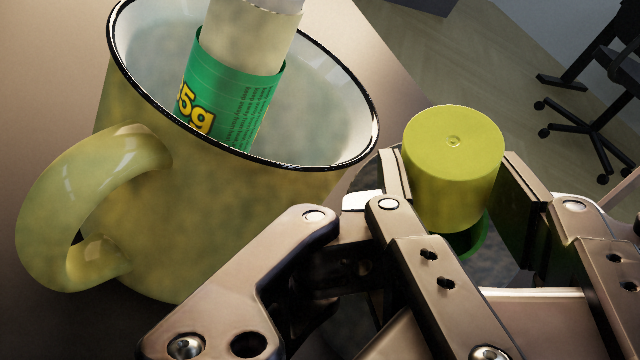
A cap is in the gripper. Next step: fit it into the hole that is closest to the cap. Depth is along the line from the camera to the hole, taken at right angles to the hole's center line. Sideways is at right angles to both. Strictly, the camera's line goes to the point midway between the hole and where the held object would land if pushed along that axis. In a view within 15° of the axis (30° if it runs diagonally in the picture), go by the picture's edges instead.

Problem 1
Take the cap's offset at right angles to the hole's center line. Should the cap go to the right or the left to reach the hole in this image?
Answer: The right

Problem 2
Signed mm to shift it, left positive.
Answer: -1.0 mm

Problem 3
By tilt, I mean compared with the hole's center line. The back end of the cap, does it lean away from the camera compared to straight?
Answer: Yes

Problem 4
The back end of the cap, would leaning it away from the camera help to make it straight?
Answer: No

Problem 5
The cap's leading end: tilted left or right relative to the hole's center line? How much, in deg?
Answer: right, 6°

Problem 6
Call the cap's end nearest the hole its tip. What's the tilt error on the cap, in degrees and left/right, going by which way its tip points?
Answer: 6° right

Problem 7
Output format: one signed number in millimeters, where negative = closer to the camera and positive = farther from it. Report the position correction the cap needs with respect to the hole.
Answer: -2.1
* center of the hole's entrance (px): (436, 215)
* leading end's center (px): (441, 195)
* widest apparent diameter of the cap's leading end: 90 px
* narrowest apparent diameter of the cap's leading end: 72 px
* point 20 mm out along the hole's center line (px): (447, 188)
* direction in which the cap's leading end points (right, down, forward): [0.06, 0.58, 0.81]
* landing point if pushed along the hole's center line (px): (435, 209)
